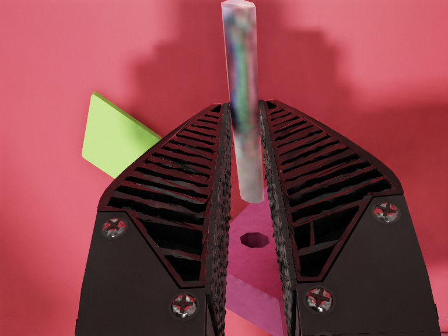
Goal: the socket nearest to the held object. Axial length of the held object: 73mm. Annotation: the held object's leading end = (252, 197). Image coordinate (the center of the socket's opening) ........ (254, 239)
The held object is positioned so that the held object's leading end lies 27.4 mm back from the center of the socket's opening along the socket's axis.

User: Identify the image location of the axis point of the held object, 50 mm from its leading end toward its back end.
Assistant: (243, 80)
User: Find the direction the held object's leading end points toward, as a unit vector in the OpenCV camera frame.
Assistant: [0.09, 0.70, 0.71]
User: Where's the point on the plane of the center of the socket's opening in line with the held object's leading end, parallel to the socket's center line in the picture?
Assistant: (260, 249)
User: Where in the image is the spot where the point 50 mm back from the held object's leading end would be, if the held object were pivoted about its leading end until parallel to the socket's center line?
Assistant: (232, 70)
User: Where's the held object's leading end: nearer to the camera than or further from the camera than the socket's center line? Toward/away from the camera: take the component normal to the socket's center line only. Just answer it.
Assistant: Nearer
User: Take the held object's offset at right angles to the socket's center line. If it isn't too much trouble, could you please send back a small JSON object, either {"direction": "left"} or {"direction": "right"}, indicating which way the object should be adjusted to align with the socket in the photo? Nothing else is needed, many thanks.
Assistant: {"direction": "left"}
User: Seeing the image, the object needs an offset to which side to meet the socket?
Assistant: The left
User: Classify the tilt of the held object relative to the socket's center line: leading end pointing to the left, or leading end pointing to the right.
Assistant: Left
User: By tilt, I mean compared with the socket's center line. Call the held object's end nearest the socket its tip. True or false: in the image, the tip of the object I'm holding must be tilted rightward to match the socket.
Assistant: True
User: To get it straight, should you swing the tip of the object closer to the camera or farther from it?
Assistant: closer
